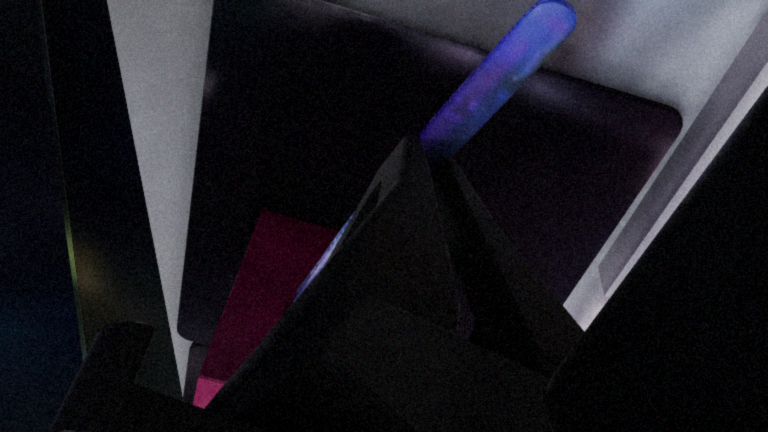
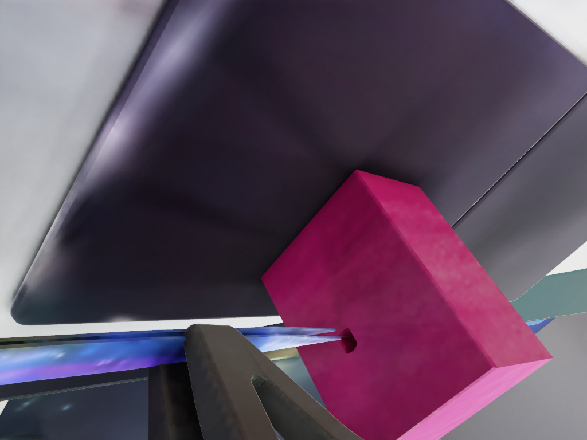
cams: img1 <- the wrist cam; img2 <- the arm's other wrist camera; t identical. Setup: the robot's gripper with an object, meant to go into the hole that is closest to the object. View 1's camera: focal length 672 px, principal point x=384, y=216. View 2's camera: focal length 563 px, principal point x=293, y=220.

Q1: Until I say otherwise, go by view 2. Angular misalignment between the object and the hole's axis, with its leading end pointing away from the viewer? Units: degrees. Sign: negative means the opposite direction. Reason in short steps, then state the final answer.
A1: Leading end at x=337, y=333
50 mm back along its center line: x=260, y=340
If it were straight, that would be at x=216, y=340
The difference has a component of 36.9 px toward the viewer
At about 2.5 px/mm, that's 36.9 / 2.5 = 14.8 mm
Its rear end leans asin(14.8 / 50) = 17° that way, so its leading end points away from the viewer
Answer: 17
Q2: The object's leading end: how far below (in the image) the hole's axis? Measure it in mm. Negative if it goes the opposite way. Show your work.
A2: Leading end at x=337, y=333, hole at x=347, y=341
Gap along the axis ≈ 2.4 mm
Pushed straight in, it lands at x=341, y=333
Its miss has a component of 7.9 px toward the top of the picture
Scale that way ≈ 3.09 px/mm
Offset = 7.9 / 3.09 = 2.6 mm
Answer: -2.6
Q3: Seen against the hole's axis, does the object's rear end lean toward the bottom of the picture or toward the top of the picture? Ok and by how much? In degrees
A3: 1° down
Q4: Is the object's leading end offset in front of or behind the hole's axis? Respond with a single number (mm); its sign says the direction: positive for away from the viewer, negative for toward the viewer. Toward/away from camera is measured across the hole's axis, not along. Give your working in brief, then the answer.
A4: View 2: leading end at x=337, y=333, hole at x=347, y=341
View 1: leading end at x=295, y=296, hole at x=293, y=308
Let g be the gap along the axis, d the offset away from view 2's camera, and s the offset downward in view 2
s ≈ -2.6 mm
In view 2 it looks 3.2 mm out along the axis: 0.63 g + 0.78 d + 0.01 s = 3.2
In view 1 it looks -0.6 mm across the axis (right is positive): -0.87 d - 0.5 s = -0.6
Solving: g = 2.4 mm, d = 2.2 mm
Answer: 2.2
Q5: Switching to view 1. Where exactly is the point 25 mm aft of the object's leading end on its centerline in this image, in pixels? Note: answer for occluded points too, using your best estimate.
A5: x=327, y=261
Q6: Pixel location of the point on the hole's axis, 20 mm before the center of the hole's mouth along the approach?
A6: x=306, y=268
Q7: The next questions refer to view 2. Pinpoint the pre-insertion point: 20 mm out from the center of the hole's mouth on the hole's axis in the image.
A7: x=306, y=344
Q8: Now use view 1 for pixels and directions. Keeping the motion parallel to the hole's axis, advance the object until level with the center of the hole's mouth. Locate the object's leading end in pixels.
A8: x=294, y=301
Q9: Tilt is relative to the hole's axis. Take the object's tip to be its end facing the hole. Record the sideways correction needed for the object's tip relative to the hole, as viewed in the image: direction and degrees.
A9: Right, 14°
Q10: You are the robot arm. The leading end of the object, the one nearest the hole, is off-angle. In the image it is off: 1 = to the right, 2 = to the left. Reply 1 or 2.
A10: 2
